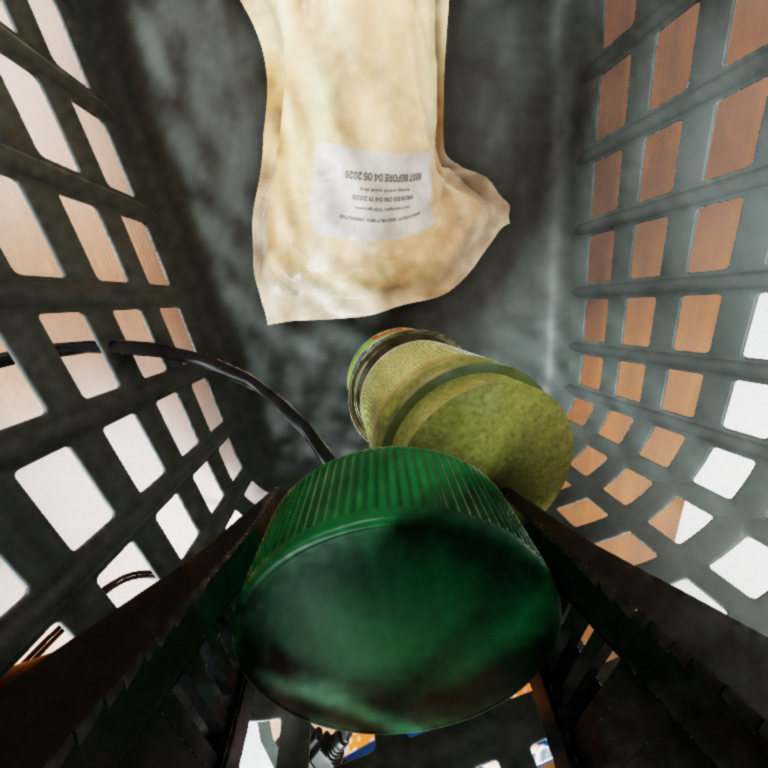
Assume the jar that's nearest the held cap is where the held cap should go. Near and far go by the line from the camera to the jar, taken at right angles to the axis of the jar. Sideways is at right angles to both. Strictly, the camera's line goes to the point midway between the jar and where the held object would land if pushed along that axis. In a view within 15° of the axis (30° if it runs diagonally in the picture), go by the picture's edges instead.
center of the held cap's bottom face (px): (392, 552)
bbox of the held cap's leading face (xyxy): [267, 445, 514, 632]
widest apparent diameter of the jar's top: 195 px
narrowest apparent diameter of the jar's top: 149 px
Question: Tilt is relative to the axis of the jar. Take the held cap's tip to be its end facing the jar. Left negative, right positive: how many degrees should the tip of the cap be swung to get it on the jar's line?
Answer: -8°
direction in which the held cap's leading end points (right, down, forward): [-0.04, -0.31, 0.95]
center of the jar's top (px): (490, 475)
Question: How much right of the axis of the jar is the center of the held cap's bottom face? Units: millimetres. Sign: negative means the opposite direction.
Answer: -35
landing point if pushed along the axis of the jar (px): (386, 527)
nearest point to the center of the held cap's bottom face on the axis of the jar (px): (507, 493)
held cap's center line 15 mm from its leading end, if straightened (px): (407, 614)
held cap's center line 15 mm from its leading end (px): (397, 617)
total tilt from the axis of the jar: 8 degrees
